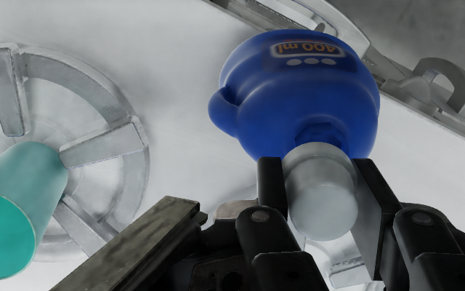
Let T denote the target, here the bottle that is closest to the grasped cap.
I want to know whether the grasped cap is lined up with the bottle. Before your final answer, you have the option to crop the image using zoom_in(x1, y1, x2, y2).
zoom_in(230, 80, 400, 250)
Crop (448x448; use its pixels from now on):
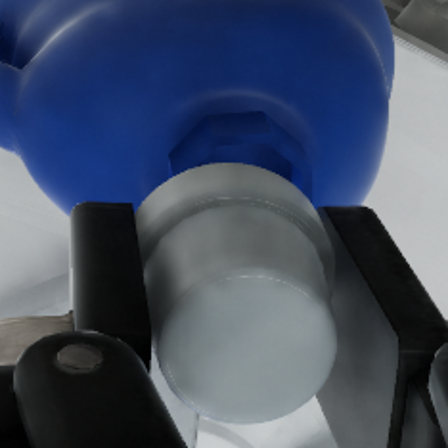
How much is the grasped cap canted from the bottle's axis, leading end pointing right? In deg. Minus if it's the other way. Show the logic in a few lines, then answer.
Leading end at (222, 256)
20 mm back along its center line: (242, 334)
If it were straight, that would be at (247, 338)
The difference has a component of 3.4 px left
At about 9.27 px/mm, that's 3.4 / 9.27 = 0.4 mm
Its tail end leans asin(0.4 / 20) = 1° that way, so its leading end points right
Answer: 1
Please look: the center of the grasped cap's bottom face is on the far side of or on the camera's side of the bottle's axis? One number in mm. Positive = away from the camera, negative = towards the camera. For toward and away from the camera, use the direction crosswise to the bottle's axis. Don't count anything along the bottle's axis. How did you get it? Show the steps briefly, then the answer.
Leading end at (222, 256), bottle at (243, 198)
Gap along the axis ≈ 18.5 mm
Pushed straight on, it lands at (204, 195)
Its miss has a component of 15.2 px towards the camera
Scale that way ≈ 6.76 px/mm
Offset = 15.2 / 6.76 = 2.2 mm
Answer: -2.2
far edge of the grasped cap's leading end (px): (251, 342)
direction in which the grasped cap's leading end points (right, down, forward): [0.04, -0.37, 0.93]
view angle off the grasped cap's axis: 26°
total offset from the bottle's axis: 5.3 mm
